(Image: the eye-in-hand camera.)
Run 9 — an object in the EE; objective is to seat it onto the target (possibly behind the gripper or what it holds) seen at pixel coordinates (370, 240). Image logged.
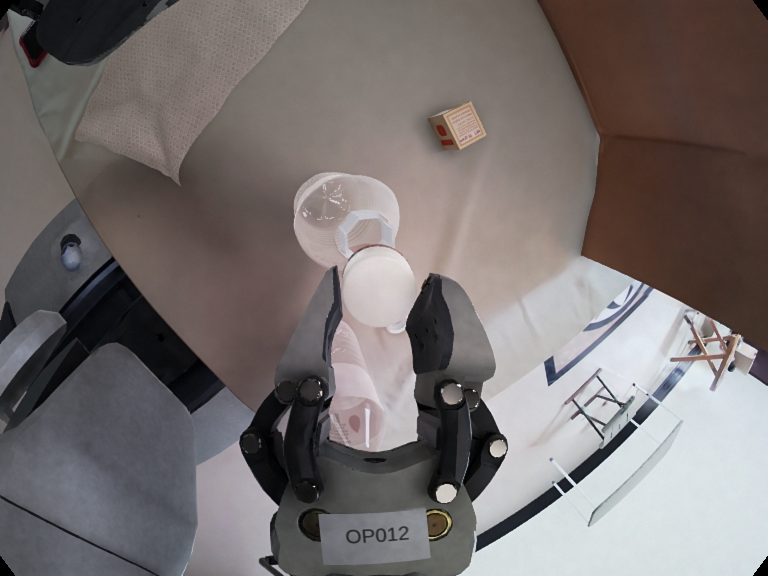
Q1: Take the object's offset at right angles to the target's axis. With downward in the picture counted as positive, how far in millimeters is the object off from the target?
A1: +15.6 mm

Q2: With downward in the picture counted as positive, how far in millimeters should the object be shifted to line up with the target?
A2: -15.6 mm

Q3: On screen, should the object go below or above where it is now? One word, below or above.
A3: above

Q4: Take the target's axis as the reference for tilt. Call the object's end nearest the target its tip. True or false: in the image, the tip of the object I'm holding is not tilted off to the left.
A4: True

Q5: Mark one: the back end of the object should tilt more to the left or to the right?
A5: right

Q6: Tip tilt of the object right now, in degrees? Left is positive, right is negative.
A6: -14.2°

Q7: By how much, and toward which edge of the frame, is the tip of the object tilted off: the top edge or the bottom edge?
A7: 6.2° toward the bottom edge
